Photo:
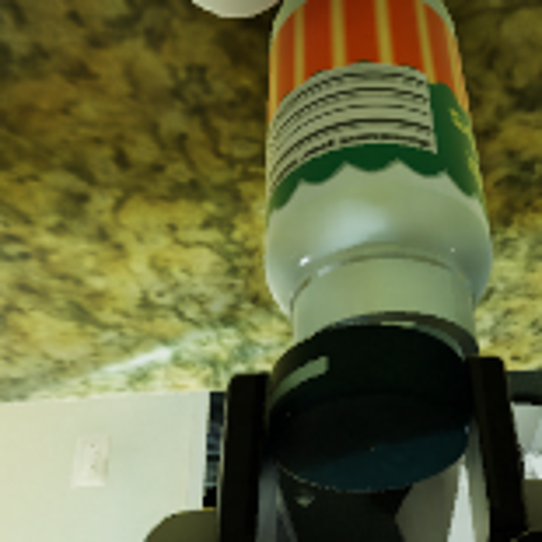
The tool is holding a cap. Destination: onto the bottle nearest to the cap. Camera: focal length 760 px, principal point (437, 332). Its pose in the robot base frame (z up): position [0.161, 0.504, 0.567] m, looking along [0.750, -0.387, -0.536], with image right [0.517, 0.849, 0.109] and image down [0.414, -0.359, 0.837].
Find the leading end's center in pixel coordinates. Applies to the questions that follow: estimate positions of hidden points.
(369, 384)
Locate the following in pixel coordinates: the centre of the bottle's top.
(387, 364)
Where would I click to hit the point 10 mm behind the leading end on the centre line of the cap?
(370, 426)
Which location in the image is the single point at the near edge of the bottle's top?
(384, 311)
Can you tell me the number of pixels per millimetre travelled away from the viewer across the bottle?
2.5
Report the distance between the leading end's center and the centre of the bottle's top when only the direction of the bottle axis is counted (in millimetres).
3.2
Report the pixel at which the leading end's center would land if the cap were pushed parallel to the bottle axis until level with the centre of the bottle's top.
(368, 371)
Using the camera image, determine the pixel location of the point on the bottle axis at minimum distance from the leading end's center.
(388, 378)
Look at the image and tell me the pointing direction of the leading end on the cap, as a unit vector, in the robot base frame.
[0.10, -0.04, -0.99]
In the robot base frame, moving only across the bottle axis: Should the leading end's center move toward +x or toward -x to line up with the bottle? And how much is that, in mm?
0.4 mm +x
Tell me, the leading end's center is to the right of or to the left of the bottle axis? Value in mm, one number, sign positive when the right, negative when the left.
-4.1
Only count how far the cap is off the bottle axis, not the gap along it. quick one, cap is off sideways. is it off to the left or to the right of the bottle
to the left
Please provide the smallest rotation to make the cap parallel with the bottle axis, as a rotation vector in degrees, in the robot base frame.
[2, 5, 0]
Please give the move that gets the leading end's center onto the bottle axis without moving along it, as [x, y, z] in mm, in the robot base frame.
[0.4, 4.6, 0.0]
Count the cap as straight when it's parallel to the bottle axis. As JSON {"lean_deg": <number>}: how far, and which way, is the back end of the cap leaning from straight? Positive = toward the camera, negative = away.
{"lean_deg": 5.8}
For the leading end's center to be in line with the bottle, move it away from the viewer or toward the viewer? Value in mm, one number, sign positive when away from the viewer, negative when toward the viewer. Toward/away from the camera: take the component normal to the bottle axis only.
-2.2
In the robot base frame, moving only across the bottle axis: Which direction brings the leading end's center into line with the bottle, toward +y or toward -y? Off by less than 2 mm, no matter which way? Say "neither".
+y
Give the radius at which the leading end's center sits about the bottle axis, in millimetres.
4.7
